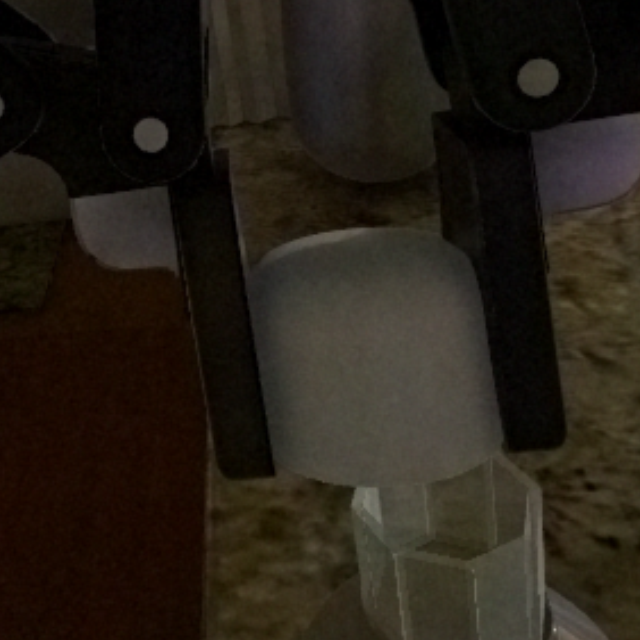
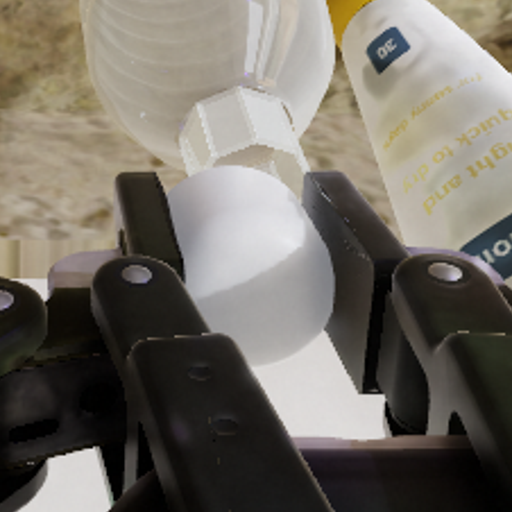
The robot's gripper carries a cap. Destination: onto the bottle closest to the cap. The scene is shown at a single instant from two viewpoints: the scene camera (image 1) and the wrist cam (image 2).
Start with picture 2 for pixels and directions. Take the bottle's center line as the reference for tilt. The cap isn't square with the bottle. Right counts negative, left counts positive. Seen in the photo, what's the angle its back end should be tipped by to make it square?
4°
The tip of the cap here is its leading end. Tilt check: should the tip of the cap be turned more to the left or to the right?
right
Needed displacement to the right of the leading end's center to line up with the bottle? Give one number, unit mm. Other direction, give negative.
7.2
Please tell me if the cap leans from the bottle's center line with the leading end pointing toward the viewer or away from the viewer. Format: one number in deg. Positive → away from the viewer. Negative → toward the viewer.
15
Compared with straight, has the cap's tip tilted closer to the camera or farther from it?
Farther from the camera.
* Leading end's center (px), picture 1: [379, 430]
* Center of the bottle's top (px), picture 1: [443, 496]
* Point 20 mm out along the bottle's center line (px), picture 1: [432, 369]
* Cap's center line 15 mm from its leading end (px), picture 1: [361, 313]
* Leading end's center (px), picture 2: [227, 240]
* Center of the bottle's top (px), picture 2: [253, 188]
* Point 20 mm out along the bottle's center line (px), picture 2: [277, 258]
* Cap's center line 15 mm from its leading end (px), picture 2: [244, 278]
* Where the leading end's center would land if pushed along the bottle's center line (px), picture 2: [215, 195]
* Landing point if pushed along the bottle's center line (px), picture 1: [388, 510]
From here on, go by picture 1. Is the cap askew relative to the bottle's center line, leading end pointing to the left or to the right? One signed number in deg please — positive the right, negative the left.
2
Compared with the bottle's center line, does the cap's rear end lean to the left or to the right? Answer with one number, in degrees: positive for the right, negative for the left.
-2
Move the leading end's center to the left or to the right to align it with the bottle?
Right
